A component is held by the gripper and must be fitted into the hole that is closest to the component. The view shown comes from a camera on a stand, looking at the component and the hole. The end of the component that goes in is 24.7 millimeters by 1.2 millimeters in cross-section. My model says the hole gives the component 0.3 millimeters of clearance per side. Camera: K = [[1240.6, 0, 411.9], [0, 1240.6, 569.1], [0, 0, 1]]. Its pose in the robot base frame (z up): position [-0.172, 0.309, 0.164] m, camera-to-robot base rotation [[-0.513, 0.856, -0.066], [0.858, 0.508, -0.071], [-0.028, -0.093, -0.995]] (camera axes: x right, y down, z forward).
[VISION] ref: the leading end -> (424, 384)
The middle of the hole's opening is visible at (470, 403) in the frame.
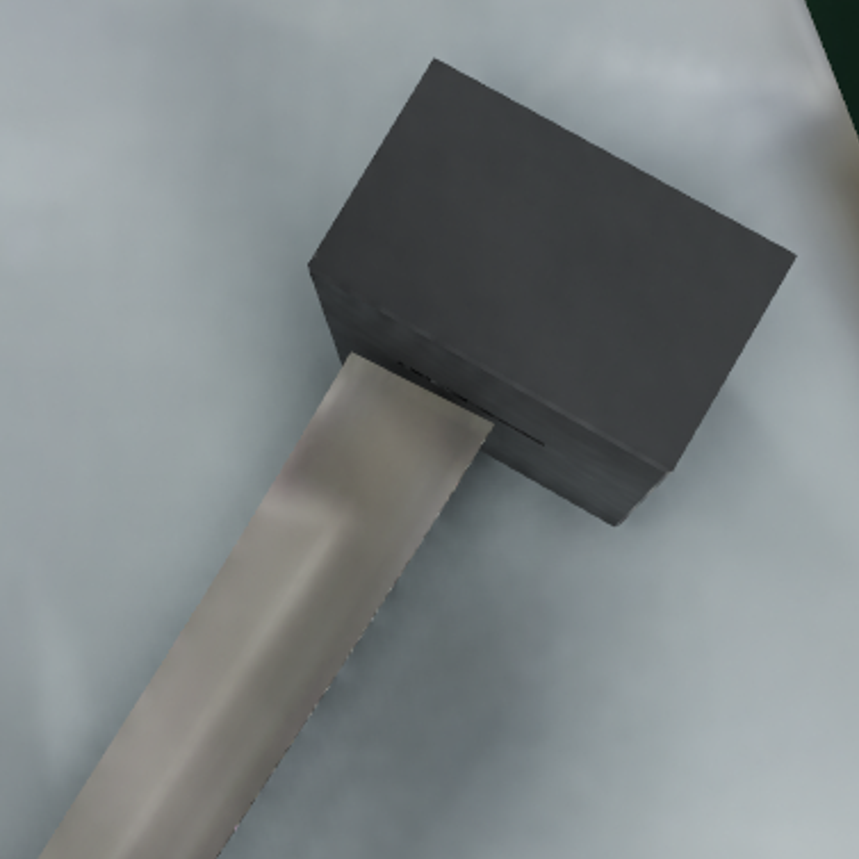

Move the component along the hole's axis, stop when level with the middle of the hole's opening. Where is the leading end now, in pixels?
(425, 383)
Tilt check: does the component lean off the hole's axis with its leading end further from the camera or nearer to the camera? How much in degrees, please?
Nearer, 2 degrees
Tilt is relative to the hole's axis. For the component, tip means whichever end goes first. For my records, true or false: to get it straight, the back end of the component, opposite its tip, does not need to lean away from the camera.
True
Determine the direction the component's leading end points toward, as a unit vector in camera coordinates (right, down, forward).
[0.51, -0.86, 0.03]
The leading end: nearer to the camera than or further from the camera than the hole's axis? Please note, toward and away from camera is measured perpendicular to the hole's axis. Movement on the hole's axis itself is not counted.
Further
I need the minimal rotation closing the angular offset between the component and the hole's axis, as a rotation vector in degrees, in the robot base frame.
[0, -2, 1]
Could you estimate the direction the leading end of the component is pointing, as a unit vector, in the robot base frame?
[-1.00, 0.00, 0.03]
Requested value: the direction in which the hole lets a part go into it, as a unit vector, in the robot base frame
[-1.00, -0.01, 0.00]
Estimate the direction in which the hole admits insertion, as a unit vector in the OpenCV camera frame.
[0.51, -0.86, 0.07]
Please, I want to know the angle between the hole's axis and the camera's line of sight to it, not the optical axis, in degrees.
78 degrees
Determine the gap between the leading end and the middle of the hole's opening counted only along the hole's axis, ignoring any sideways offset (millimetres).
0 mm
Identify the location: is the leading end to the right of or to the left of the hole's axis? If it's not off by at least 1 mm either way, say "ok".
Left
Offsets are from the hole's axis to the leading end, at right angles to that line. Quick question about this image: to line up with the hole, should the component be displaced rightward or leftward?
It should be displaced rightward.
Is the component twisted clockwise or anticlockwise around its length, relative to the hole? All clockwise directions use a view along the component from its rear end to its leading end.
Anticlockwise
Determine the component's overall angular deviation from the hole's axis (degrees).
2 degrees
